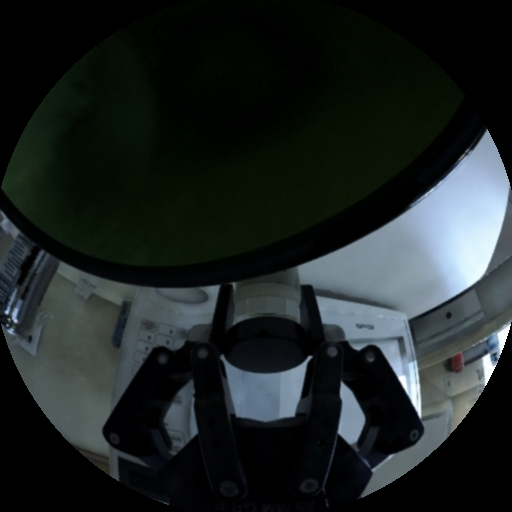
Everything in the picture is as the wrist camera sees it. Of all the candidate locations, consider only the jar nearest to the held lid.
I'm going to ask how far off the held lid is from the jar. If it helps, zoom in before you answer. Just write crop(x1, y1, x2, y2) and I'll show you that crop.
crop(200, 250, 340, 390)
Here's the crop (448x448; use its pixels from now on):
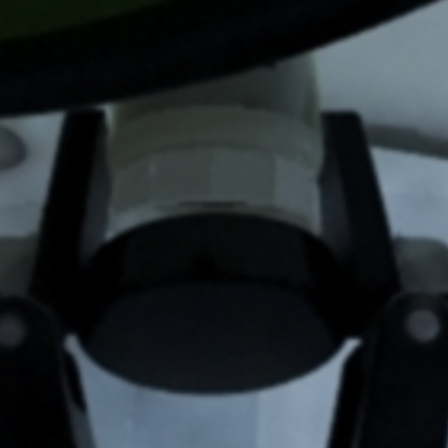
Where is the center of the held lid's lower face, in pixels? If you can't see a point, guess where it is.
(212, 290)
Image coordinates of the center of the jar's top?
(214, 234)
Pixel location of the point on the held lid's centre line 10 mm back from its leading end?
(213, 339)
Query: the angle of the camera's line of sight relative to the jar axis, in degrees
73.0 deg
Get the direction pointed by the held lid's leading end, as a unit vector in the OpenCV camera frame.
[0.02, -0.52, 0.85]
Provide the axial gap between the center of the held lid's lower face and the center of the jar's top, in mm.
10.7 mm
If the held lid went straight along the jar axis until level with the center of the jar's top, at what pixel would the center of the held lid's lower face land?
(213, 233)
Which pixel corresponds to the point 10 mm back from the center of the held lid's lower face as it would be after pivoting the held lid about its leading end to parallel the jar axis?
(210, 345)
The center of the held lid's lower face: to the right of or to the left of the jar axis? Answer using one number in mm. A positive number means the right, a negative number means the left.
-0.1
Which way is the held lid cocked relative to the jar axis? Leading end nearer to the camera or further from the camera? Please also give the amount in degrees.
Further, 20.4 deg
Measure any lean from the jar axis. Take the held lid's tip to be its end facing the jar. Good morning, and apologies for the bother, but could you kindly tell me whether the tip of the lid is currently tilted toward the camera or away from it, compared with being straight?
Away
